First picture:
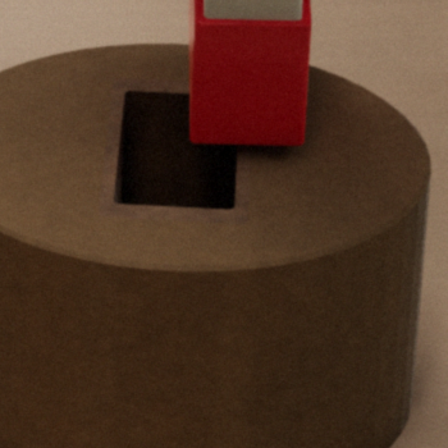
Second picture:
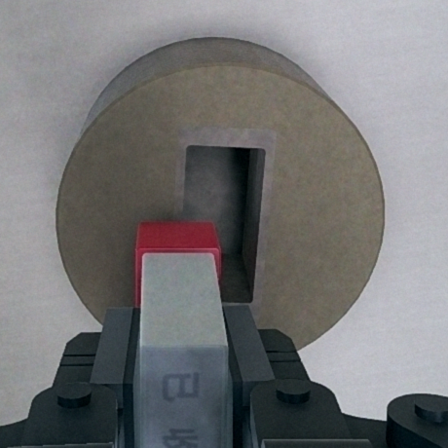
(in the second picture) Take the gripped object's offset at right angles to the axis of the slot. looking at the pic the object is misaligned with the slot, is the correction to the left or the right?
to the right
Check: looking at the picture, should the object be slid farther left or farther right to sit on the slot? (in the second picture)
Farther right
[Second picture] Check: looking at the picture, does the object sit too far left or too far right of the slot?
Too far left
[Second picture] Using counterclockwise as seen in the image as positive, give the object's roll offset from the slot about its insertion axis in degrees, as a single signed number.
2
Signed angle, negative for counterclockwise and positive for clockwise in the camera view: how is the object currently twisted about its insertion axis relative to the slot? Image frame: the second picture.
-2°
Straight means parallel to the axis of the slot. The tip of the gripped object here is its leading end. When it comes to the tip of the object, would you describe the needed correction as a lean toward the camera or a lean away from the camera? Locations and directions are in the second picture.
Toward
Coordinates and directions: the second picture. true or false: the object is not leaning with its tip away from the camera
false
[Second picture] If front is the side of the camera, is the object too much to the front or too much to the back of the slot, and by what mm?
Too much to the back, 15.9 mm.
